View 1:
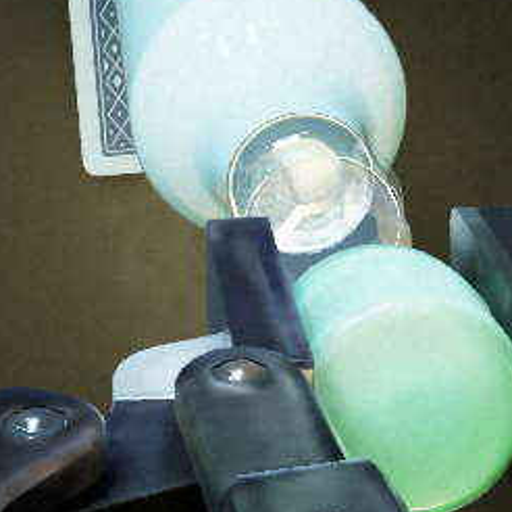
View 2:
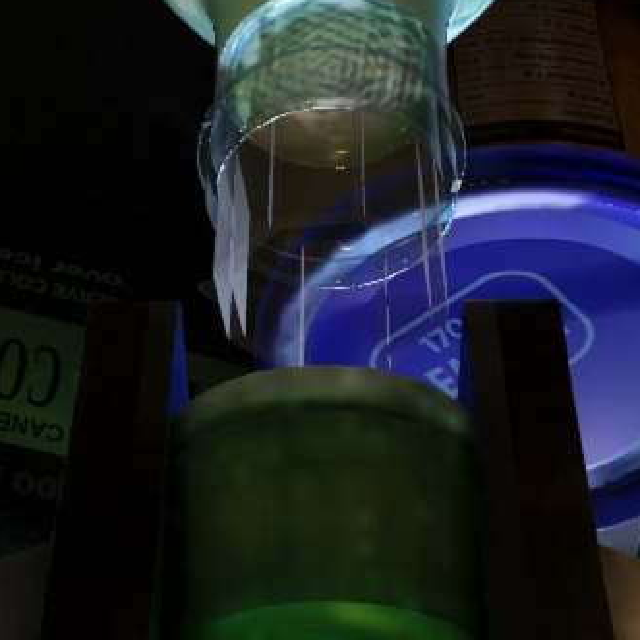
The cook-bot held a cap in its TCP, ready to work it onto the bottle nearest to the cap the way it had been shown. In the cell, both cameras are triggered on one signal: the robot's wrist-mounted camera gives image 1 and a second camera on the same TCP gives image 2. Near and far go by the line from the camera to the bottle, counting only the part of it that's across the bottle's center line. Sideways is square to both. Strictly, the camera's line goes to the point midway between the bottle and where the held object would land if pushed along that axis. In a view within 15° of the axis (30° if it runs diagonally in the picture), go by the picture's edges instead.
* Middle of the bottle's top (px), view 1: (338, 269)
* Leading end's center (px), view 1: (376, 351)
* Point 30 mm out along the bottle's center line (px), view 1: (388, 382)
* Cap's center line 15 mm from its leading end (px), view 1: (402, 394)
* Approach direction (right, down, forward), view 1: [-0.05, -0.35, 0.94]
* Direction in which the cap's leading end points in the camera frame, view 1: [-0.02, -0.19, 0.98]
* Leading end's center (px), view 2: (320, 456)
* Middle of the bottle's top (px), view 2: (331, 297)
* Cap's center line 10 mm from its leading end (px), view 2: (324, 573)
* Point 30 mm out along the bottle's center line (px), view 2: (332, 580)
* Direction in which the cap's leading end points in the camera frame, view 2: [0.04, -0.77, 0.63]
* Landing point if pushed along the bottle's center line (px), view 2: (321, 283)
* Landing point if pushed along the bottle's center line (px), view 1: (345, 281)
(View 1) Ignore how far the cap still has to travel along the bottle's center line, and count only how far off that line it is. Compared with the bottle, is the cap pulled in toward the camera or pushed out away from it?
Pushed out
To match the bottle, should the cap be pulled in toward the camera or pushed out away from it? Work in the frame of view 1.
Pulled in
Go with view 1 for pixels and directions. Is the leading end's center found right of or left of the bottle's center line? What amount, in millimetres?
0.2 mm right
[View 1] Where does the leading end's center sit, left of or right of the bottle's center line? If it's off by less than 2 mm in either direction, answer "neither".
neither
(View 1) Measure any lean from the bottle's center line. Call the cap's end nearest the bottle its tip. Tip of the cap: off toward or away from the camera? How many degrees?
Away, 9°
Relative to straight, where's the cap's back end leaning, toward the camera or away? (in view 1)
It's leaning toward the camera.
